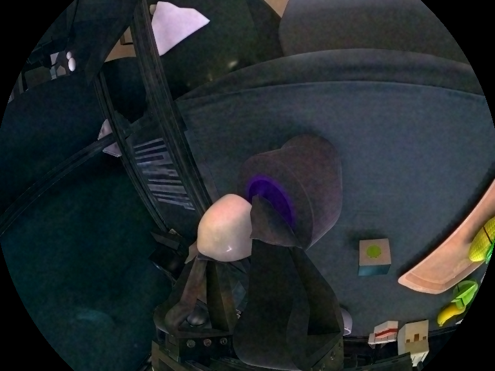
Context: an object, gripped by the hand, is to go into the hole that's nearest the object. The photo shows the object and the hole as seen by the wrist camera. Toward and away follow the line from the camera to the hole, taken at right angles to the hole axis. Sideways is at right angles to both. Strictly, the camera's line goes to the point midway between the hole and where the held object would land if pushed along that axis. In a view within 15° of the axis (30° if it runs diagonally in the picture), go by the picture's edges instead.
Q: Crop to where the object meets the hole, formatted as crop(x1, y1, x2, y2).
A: crop(180, 130, 340, 290)
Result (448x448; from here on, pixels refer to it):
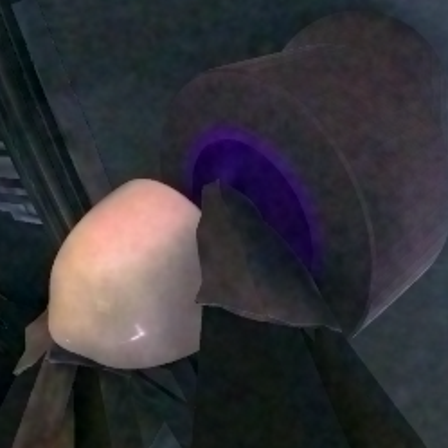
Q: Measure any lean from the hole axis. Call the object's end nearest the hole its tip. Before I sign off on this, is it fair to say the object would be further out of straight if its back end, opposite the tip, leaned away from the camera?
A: No
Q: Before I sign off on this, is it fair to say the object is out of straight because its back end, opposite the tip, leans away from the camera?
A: No
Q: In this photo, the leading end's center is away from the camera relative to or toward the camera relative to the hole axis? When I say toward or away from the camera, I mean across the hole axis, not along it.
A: away
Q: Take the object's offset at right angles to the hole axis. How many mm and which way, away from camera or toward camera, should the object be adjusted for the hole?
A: 4.6 mm toward the camera.
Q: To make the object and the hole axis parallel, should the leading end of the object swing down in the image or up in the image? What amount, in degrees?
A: down, 6°
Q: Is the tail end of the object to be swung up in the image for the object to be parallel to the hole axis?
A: yes
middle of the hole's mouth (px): (245, 222)
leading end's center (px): (173, 259)
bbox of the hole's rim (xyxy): [192, 139, 312, 300]
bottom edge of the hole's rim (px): (284, 300)
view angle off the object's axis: 58°
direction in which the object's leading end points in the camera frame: [0.69, -0.34, 0.64]
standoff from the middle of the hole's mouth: 18.3 mm
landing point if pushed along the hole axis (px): (235, 228)
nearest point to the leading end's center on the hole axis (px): (181, 254)
